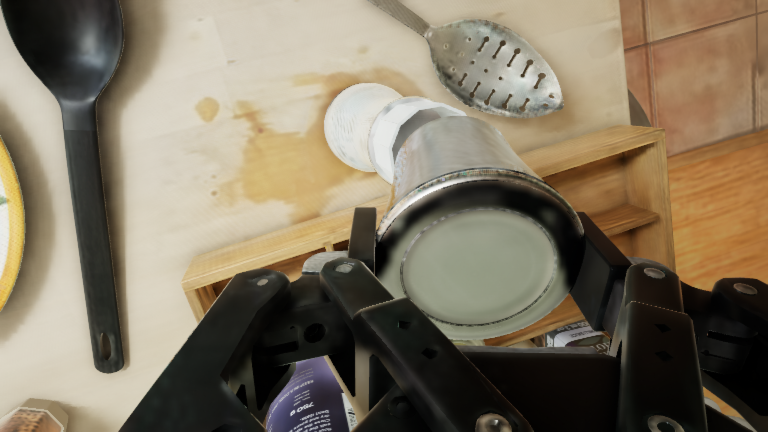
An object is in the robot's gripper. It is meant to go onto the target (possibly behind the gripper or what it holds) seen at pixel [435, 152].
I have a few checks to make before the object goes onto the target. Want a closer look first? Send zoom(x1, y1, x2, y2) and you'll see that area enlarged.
zoom(320, 60, 620, 360)
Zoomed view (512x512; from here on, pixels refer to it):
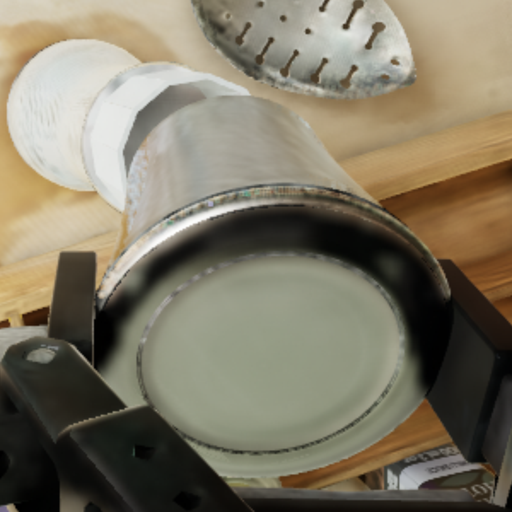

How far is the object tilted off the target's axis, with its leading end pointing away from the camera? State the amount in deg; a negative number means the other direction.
3

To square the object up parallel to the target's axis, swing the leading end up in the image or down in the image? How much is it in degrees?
23 degrees down

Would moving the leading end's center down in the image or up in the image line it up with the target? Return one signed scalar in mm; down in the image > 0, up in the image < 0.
-4.2

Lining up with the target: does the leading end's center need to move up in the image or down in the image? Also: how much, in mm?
4.2 mm up

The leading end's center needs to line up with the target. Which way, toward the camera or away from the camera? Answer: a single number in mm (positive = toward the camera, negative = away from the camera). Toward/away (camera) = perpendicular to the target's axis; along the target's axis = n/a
3.8

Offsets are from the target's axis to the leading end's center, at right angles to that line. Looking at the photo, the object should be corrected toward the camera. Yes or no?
Yes
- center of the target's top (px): [197, 157]
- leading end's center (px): [227, 188]
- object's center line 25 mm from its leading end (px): [241, 246]
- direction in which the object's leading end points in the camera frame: [0.00, -0.57, 0.82]
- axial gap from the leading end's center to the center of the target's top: 17.1 mm
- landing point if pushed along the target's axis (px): [203, 178]
